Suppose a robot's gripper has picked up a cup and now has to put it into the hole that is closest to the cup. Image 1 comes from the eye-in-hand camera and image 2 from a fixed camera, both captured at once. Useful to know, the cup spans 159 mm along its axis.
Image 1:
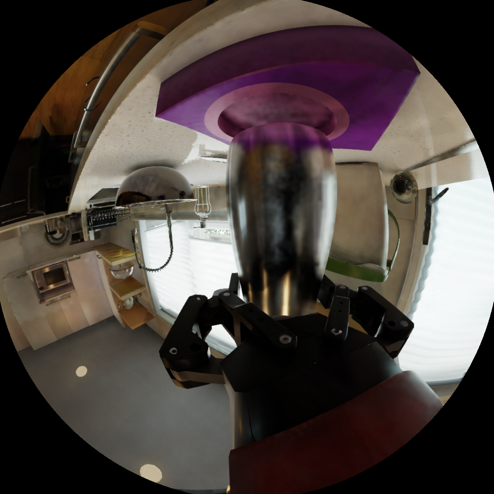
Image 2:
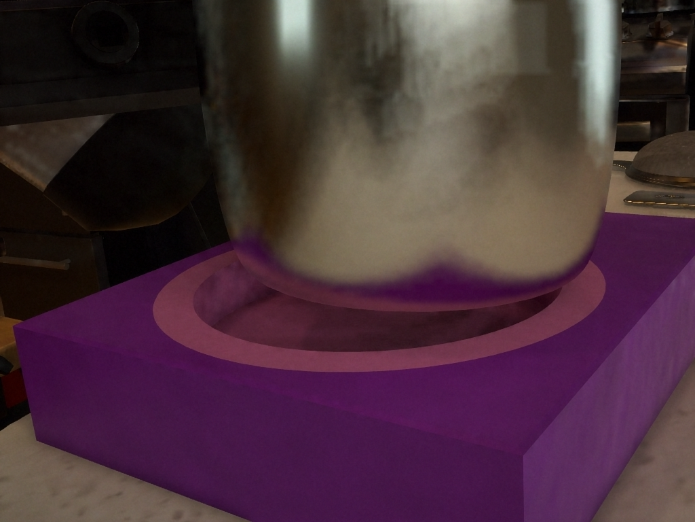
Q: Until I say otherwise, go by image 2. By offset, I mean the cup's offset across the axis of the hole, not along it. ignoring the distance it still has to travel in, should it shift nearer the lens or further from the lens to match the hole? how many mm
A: further from the lens, 8.6 mm

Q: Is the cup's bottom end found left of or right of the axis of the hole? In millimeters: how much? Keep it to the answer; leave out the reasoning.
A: Right, 8.8 mm

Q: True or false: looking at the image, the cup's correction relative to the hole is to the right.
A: False

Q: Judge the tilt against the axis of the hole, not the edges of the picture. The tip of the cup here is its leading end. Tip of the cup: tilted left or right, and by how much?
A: Left by 3°

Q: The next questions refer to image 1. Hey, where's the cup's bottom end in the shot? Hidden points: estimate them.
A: [280, 140]

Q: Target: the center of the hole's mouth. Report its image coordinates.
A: [278, 125]

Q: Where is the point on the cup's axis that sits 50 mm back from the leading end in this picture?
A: [283, 201]

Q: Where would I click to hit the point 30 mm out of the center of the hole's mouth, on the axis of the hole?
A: [279, 163]

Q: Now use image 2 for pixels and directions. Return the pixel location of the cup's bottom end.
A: [411, 255]

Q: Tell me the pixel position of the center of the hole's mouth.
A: [374, 279]

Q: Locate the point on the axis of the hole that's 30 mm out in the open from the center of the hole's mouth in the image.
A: [366, 156]

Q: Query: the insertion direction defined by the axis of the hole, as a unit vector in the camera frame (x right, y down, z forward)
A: [0.08, 0.95, 0.29]

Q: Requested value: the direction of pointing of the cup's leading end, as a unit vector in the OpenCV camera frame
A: [0.03, 0.95, 0.30]

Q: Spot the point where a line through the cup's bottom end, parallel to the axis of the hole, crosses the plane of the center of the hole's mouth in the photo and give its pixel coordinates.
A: [412, 289]

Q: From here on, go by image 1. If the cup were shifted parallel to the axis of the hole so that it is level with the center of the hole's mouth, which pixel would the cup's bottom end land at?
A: [279, 131]

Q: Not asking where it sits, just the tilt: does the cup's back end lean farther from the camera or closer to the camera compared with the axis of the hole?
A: Farther

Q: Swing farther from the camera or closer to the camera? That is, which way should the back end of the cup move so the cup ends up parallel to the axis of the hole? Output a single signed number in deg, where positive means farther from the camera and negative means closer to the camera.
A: -2
